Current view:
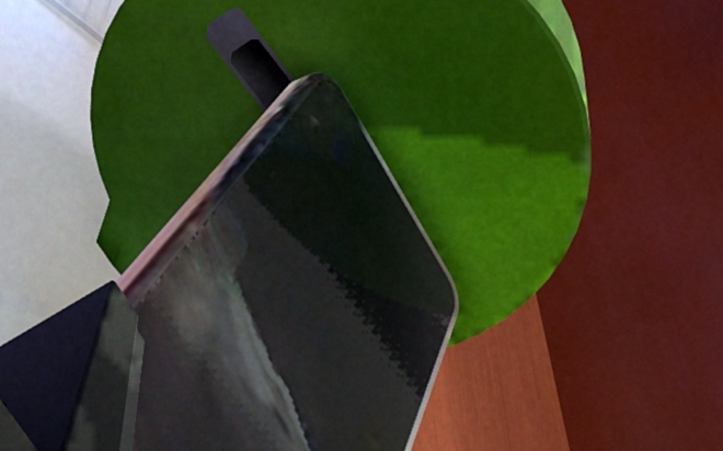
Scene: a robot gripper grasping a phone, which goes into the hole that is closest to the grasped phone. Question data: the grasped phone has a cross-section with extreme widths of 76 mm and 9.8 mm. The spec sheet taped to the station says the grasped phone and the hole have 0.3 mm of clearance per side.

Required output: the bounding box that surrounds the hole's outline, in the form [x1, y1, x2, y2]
[225, 36, 423, 270]
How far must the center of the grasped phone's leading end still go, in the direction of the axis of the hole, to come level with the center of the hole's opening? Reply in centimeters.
0.5 cm
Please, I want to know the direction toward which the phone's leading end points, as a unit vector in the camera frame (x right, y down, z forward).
[0.34, -0.42, 0.84]
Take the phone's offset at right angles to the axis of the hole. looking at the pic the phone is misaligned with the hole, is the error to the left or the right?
to the right
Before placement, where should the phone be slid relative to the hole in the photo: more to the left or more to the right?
It should be slid more to the left.
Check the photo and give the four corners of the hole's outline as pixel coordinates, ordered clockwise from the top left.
(225, 56), (255, 36), (423, 255), (393, 270)
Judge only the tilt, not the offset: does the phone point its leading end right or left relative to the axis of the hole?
right
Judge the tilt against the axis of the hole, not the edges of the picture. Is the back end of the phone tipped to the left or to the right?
left
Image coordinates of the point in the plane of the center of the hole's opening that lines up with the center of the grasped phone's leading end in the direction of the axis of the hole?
(386, 178)
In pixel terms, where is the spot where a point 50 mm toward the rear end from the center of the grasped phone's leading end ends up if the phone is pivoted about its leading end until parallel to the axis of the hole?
(350, 302)
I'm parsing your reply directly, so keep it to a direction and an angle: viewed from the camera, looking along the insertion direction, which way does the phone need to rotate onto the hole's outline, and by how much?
counterclockwise 6°
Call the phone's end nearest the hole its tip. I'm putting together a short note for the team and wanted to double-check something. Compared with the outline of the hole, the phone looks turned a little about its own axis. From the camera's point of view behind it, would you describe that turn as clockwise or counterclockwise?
Clockwise
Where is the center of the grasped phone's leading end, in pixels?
(383, 187)
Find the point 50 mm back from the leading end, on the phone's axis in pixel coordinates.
(320, 301)
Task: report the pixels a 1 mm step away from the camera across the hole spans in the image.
3.2
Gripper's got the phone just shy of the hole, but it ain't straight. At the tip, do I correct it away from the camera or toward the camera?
Away
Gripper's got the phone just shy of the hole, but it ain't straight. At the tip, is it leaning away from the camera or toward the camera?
Toward
